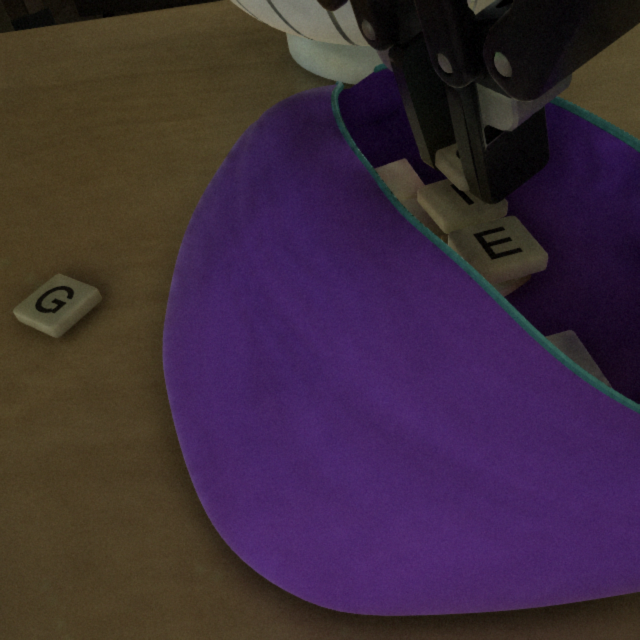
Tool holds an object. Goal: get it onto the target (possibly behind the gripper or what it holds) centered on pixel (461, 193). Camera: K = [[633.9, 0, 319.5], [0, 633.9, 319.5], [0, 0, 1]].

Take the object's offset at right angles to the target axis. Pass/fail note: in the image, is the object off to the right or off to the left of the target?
Off to the right
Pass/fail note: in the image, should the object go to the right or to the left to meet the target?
To the left
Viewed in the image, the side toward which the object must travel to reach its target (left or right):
Left
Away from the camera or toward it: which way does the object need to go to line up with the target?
toward
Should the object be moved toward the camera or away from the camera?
toward the camera
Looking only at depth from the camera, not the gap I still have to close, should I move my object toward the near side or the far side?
Toward the near side.
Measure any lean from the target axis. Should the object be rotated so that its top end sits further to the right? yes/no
no
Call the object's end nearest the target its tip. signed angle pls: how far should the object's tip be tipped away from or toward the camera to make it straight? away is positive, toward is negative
+2°
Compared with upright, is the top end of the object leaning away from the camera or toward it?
away
